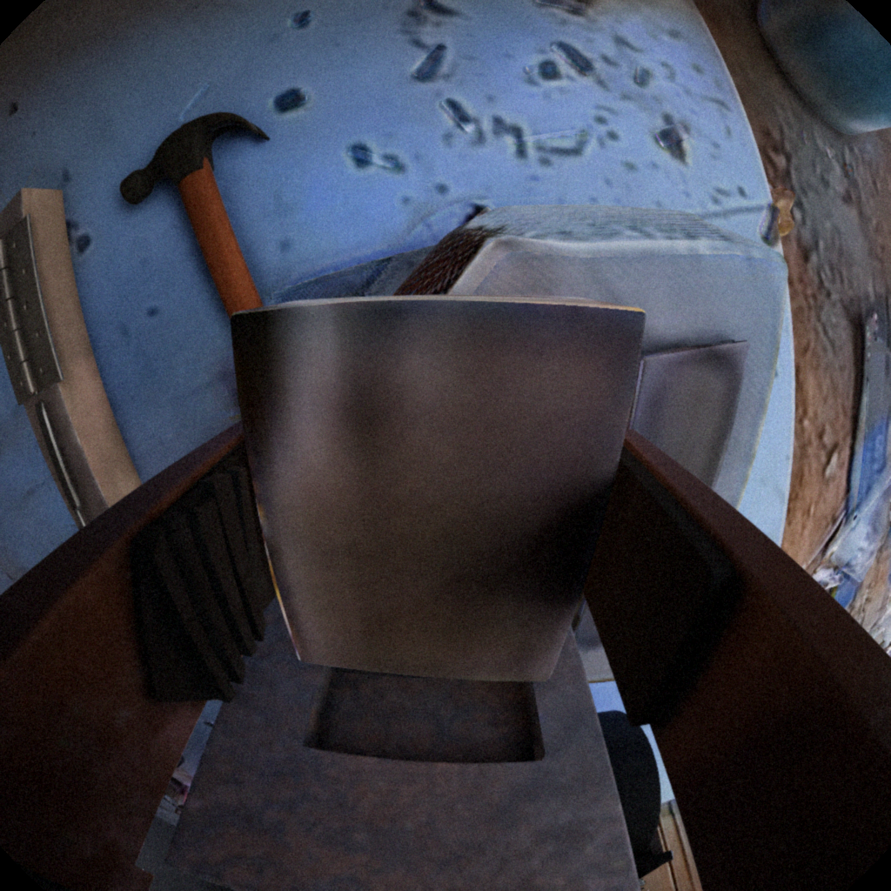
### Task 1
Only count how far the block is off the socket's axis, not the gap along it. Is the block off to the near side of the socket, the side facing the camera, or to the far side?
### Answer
far
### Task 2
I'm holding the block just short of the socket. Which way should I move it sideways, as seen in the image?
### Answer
Left.
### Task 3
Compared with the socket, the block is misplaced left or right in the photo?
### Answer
Right
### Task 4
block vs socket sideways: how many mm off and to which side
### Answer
1 mm, right
